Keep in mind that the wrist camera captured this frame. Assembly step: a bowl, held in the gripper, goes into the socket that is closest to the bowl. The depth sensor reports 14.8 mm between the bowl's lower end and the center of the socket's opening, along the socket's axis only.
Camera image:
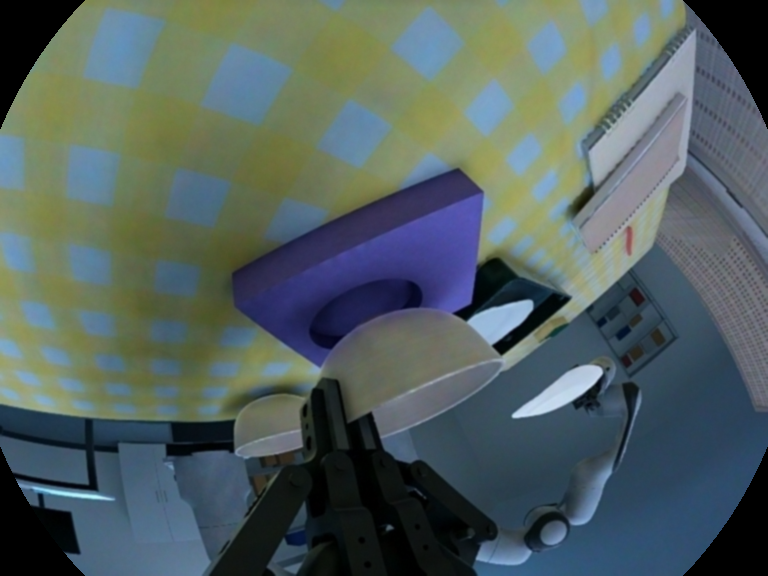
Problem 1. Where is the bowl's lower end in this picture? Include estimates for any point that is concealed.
(380, 331)
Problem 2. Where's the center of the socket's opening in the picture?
(368, 319)
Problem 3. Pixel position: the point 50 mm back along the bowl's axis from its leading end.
(411, 399)
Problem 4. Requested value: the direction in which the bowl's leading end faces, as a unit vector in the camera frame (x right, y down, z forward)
[-0.37, -0.74, 0.56]
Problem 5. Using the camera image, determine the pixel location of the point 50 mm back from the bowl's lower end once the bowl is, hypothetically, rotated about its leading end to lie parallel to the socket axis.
(411, 399)
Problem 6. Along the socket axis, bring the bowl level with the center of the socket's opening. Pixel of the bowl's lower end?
(372, 314)
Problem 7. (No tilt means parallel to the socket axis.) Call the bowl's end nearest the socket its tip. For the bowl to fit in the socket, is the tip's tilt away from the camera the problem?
Yes
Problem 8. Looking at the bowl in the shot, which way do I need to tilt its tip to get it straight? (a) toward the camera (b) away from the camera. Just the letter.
a
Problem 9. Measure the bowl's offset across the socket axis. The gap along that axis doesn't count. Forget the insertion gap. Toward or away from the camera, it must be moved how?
Away from the camera
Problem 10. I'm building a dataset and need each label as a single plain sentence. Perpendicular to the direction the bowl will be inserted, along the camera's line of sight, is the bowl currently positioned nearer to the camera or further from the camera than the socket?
It is positioned nearer to the camera.
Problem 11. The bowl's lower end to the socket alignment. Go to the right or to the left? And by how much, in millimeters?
Left, 4.3 mm
